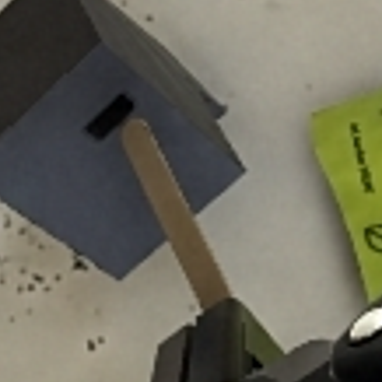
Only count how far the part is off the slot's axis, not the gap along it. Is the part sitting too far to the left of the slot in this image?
No
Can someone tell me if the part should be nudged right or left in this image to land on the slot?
It should be nudged left.
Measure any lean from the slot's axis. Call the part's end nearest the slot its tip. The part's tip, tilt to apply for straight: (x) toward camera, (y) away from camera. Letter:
y
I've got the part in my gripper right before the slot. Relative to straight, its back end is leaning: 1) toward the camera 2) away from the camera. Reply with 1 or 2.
2
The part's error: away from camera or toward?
Away from the camera.
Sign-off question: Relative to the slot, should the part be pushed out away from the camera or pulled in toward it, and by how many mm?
In toward the camera, 2.1 mm
